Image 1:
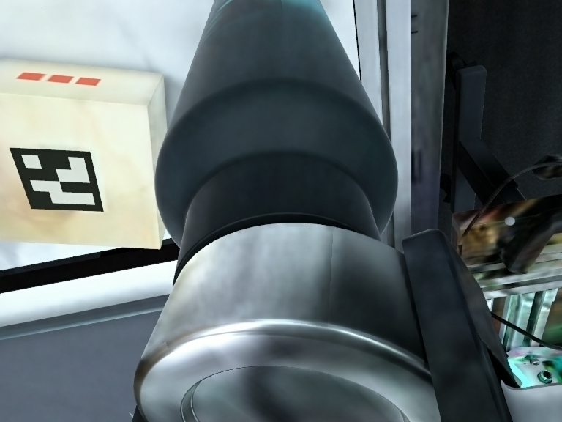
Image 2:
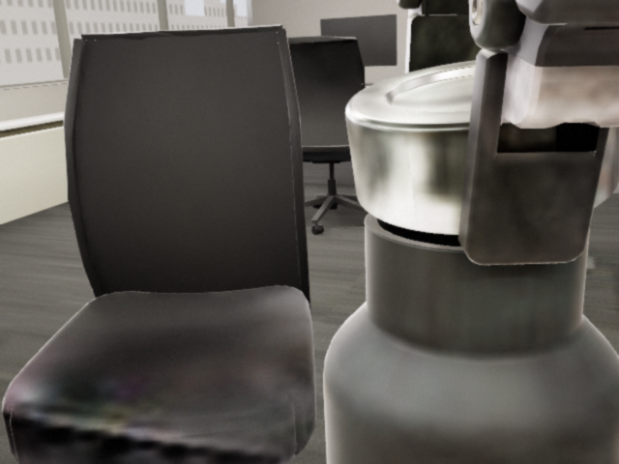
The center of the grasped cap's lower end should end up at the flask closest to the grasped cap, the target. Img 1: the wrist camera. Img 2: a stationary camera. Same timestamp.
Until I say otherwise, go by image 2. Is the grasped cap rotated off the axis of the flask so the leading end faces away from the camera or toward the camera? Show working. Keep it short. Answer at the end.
Leading end at (480, 180)
10 mm back along its center line: (478, 138)
If it were straight, that would be at (482, 137)
The difference has a component of 1.1 px toward the camera
At about 0.66 px/mm, that's 1.1 / 0.66 = 1.7 mm
Its tail end leans asin(1.7 / 10) = 10° that way, so its leading end points away from the camera
So: Away

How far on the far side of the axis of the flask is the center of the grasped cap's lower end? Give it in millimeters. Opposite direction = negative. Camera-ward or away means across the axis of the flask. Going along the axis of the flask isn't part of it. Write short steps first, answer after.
Image 2: leading end at (480, 180), flask at (472, 217)
Image 1: leading end at (305, 326), flask at (283, 298)
Let g be the gap along the axis, d the offset away from image 2's camera, and s the offset to the right in image 2
s ≈ 1.5 mm
In image 2 it looks 8.3 mm out along the axis: 0.96 g + 0.26 d = 8.3
In image 1 it looks 4.2 mm across the axis (right is positive): 0.96 d + 0.27 s = 4.2
Solving: g = 7.6 mm, d = 4.0 mm
So: 4.0

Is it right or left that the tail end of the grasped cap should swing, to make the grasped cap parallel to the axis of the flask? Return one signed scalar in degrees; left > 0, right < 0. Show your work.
Leading end at (480, 180)
10 mm back along its center line: (478, 138)
If it were straight, that would be at (482, 137)
The difference has a component of 3.6 px left
At about 4.66 px/mm, that's 3.6 / 4.66 = 0.8 mm
Its tail end leans asin(0.8 / 10) = 5° that way, so its leading end points right
So: -5
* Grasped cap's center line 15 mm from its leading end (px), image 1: (298, 394)
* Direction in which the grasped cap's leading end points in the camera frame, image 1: [0.14, -0.60, 0.79]
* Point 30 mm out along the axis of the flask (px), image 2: (476, 80)
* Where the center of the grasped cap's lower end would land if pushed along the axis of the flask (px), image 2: (479, 212)
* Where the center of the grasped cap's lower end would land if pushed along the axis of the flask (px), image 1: (302, 298)
